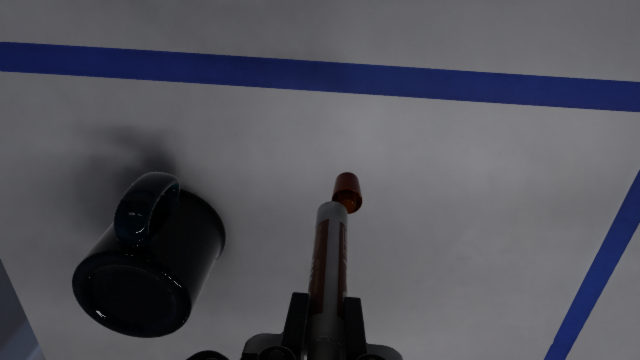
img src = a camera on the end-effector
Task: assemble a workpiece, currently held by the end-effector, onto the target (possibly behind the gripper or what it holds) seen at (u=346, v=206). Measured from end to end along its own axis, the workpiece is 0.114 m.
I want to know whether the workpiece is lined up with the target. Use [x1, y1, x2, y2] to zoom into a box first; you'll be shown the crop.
[270, 180, 370, 280]
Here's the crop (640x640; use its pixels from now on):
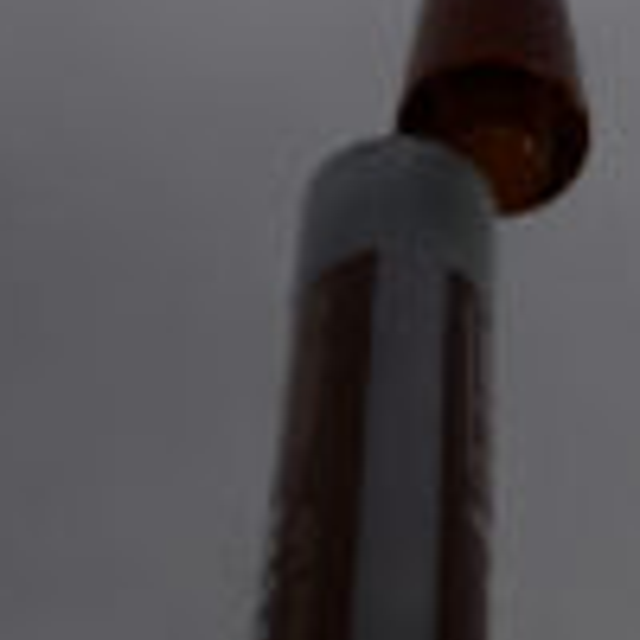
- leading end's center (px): [398, 217]
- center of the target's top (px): [492, 169]
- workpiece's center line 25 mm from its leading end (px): [388, 390]
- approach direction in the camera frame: [0.05, -0.50, 0.87]
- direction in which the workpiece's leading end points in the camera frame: [0.06, -0.49, 0.87]
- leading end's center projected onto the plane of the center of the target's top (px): [400, 183]
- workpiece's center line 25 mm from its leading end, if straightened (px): [390, 392]
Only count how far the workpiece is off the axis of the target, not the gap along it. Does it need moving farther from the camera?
No.
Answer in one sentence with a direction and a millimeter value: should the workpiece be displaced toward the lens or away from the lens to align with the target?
It should be displaced 1.8 mm toward the lens.
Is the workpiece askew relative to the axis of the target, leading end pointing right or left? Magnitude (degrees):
0°
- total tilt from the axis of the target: 1°
